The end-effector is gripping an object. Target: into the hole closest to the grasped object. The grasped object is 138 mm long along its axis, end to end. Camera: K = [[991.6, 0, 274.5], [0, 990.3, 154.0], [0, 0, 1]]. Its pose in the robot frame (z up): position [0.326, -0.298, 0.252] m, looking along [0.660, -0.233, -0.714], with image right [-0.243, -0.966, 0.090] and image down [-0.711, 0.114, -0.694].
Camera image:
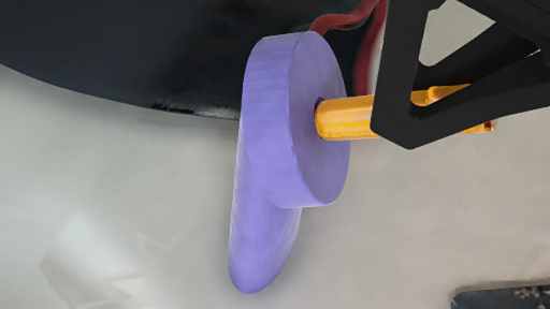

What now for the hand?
Move the object 1 mm up in the image and 5 mm farther from the camera. Then push it straight in.
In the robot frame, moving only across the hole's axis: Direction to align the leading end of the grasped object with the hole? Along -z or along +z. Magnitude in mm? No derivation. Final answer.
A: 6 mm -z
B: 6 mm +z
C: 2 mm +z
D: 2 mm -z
D
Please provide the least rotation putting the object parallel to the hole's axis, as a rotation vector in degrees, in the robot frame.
[-1, 0, 0]
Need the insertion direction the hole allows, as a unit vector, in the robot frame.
[0.43, 0.80, -0.42]
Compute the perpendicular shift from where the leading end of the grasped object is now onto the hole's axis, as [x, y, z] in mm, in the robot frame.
[3.2, -2.7, -2.1]
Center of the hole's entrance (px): (321, 118)
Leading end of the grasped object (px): (319, 121)
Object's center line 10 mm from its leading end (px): (350, 118)
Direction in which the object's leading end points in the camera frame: [-0.92, 0.07, 0.38]
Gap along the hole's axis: 1 mm
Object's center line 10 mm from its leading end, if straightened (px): (350, 118)
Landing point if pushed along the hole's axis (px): (317, 121)
